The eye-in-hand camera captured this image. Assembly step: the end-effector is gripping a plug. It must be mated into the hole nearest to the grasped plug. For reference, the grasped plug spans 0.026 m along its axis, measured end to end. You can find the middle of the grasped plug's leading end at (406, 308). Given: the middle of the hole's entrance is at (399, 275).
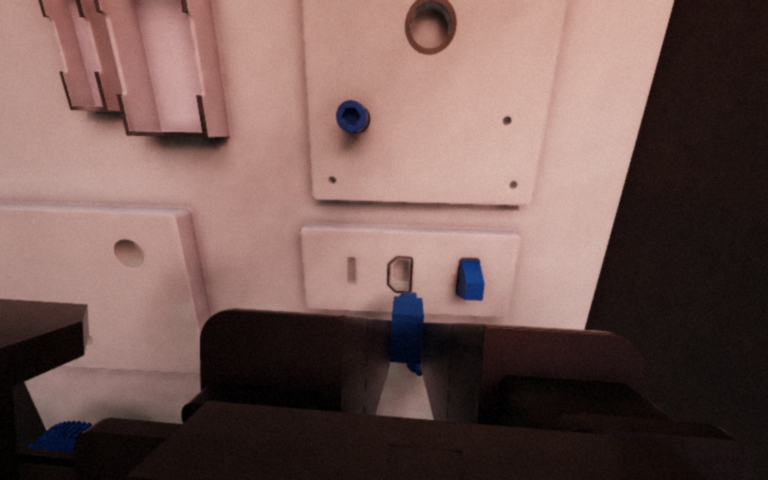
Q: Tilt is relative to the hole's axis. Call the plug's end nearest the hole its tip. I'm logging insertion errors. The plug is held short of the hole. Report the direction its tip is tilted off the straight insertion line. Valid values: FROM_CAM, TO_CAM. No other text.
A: FROM_CAM

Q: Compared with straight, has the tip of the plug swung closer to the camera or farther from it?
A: farther

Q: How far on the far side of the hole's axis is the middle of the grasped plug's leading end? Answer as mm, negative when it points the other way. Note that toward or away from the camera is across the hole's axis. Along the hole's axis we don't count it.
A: 4

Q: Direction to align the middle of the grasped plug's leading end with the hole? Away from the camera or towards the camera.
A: towards
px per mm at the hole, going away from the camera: 1.6
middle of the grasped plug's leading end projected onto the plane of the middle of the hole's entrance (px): (406, 280)
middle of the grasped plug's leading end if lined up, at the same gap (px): (399, 301)
